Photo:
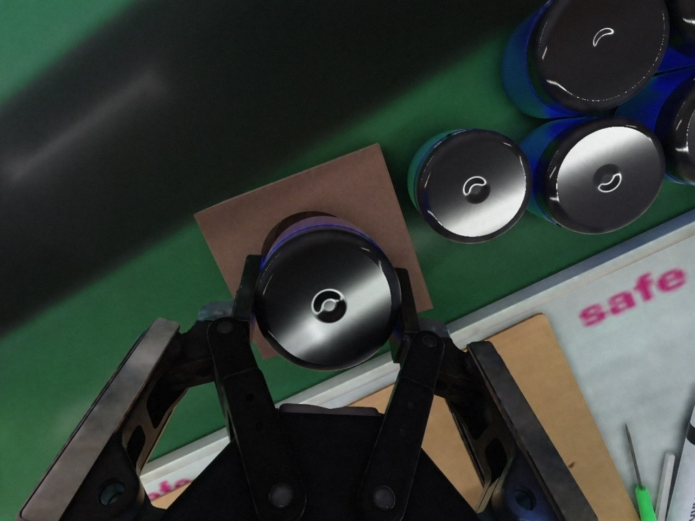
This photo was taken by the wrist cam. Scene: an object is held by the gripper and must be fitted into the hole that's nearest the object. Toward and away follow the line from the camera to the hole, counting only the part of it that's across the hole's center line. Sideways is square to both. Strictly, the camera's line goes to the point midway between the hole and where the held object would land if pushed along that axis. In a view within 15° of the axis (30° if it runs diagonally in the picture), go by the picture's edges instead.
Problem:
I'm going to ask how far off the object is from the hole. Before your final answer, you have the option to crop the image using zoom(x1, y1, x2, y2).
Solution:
zoom(210, 130, 470, 390)
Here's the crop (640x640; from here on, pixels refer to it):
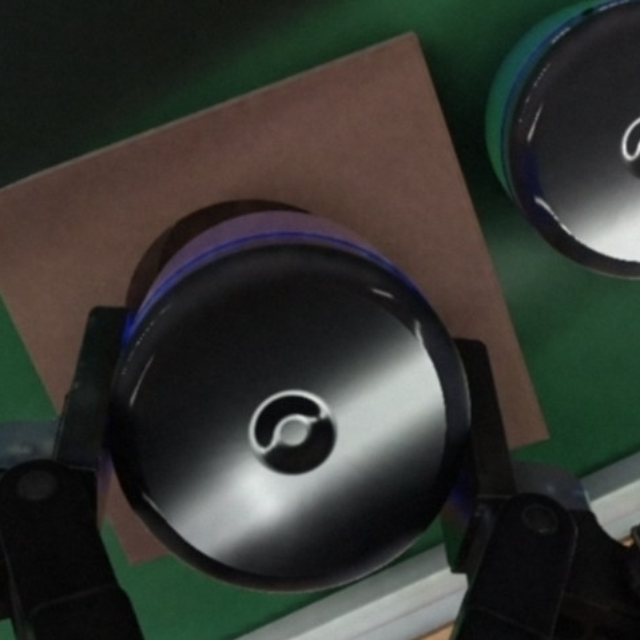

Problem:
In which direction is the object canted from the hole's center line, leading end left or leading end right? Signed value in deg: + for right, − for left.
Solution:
-6

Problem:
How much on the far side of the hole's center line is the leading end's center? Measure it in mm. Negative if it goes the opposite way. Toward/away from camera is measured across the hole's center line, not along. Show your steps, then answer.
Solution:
Leading end at (279, 352), hole at (255, 331)
Gap along the axis ≈ 15.4 mm
Pushed straight in, it lands at (287, 329)
Its miss has a component of 13.1 px closer to the camera
Scale that way ≈ 4.2 px/mm
Offset = 13.1 / 4.2 = 3.1 mm
=> -3.1

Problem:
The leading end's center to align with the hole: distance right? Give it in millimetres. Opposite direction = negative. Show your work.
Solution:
Leading end at (279, 352), hole at (255, 331)
Gap along the axis ≈ 15.4 mm
Pushed straight in, it lands at (287, 329)
Its miss has a component of 28.6 px right
Scale that way ≈ 4.46 px/mm
Offset = 28.6 / 4.46 = 6.4 mm
=> -6.4

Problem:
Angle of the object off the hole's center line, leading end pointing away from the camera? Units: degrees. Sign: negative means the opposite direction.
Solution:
8

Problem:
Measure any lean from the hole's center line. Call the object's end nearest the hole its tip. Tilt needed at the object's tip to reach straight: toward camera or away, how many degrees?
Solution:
Toward, 8°

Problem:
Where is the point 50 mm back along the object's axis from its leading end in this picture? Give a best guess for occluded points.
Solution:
(292, 426)

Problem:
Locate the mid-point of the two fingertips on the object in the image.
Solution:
(287, 343)
